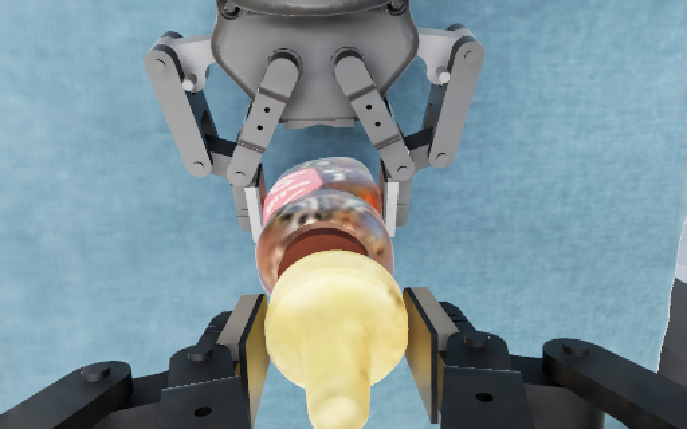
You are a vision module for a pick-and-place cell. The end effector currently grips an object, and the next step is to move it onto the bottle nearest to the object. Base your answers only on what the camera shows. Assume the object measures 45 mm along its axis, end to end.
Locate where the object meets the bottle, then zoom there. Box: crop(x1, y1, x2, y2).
crop(220, 129, 520, 429)
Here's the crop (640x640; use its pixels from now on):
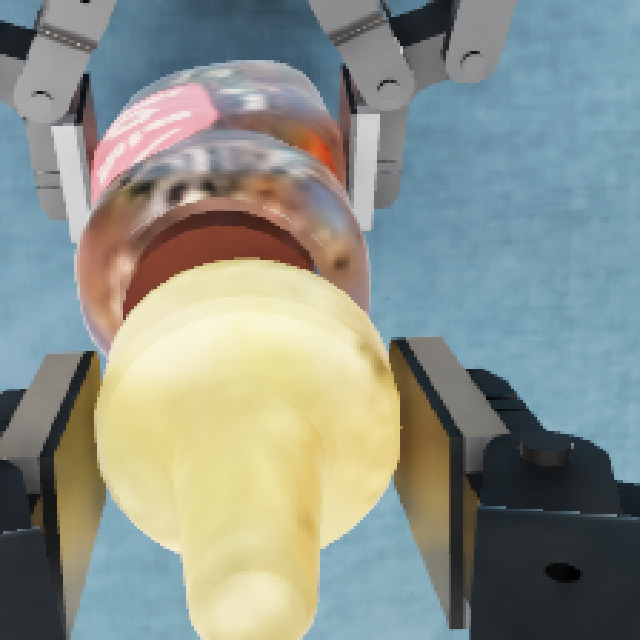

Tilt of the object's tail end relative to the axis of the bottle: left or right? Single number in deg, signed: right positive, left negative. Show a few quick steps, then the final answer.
Leading end at [247, 389]
30 mm back along its center line: [251, 513]
If it were straight, that would be at [255, 507]
The difference has a component of 4.3 px left
At about 8.47 px/mm, that's 4.3 / 8.47 = 0.5 mm
Its tail end leans asin(0.5 / 30) = 1° that way, so its leading end points right
Answer: -1

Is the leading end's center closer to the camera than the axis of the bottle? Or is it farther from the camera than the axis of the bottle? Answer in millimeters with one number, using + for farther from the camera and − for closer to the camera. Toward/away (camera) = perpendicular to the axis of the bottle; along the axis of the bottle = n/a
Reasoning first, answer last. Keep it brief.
Leading end at [247, 389], bottle at [225, 324]
Gap along the axis ≈ 30.7 mm
Pushed straight on, it lands at [241, 307]
Its miss has a component of 16.0 px closer to the camera
Scale that way ≈ 5.28 px/mm
Offset = 16.0 / 5.28 = 3.0 mm
Answer: -3.0

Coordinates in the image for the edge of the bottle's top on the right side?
[329, 318]

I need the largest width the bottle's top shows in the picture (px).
208 px

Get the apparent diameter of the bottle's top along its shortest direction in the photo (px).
189 px

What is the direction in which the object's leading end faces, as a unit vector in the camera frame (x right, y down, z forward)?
[-0.03, -0.29, 0.96]

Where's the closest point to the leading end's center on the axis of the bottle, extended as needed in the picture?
[228, 409]
